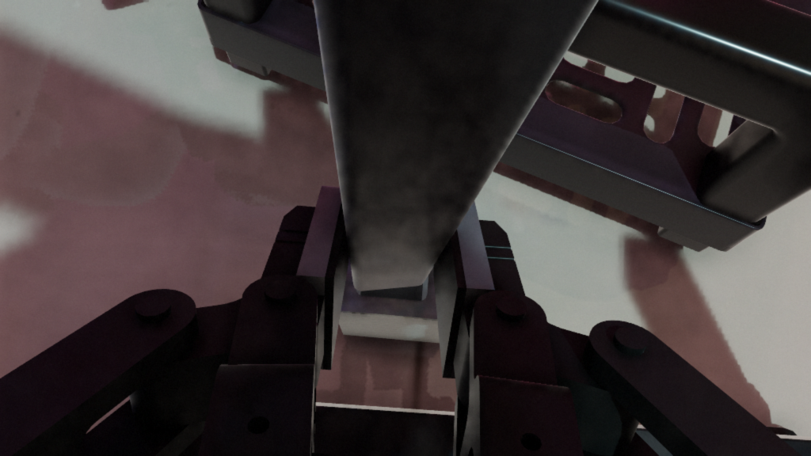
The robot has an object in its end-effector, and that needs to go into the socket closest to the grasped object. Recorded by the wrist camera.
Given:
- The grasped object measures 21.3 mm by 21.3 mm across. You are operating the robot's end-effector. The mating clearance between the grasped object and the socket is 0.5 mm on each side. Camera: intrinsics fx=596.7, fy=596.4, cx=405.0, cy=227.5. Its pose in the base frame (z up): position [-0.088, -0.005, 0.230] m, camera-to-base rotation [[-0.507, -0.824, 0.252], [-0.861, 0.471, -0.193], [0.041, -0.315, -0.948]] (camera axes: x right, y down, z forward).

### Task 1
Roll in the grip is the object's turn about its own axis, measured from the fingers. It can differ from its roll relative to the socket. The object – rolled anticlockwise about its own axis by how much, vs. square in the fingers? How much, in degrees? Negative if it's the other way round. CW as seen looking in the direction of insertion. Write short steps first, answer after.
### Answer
Across its lower end, its midline runs from (351, 256) to (421, 250)
Square in the fingers, that would run from (351, 250) to (421, 256)
So it's rolled about 9° anticlockwise
=> 9

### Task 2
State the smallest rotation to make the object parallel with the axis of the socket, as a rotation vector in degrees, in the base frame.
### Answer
[1, 5, 0]

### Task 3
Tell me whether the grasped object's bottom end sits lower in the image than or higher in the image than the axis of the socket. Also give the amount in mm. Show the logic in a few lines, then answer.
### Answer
Lower end at (386, 253), socket at (394, 263)
Gap along the axis ≈ 10.3 mm
Pushed straight in, it lands at (386, 262)
Its miss has a component of 1.2 px toward the top of the picture
Scale that way ≈ 3.05 px/mm
Offset = 1.2 / 3.05 = 0.4 mm
=> 0.4 mm higher

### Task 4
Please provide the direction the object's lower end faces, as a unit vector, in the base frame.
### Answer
[0.08, -0.02, -1.00]

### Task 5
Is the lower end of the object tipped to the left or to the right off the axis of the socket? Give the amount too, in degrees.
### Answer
1° left

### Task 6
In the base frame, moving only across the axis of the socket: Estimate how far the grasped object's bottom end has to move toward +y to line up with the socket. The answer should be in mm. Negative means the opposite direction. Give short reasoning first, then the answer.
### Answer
Move to the right ≈ 2.5 mm, along [-0.51, -0.86, 0.00]
Move toward the bottom of the picture ≈ 0.4 mm, along [-0.86, 0.51, 0.00]
y: 2.5 × -0.86 + 0.4 × 0.51 = -1.9 mm
=> -1.9

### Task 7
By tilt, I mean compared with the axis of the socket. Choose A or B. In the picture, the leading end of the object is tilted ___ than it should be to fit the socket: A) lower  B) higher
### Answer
B

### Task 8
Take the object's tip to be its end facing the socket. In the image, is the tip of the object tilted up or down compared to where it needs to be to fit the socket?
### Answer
up

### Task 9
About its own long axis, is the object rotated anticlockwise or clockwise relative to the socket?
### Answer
anticlockwise
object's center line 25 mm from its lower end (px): (389, 234)
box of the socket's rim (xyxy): [355, 227, 431, 301]
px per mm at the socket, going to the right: 3.2
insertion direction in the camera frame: [-0.04, 0.31, 0.95]
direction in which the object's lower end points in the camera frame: [-0.06, 0.24, 0.97]
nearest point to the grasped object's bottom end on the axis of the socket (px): (394, 254)
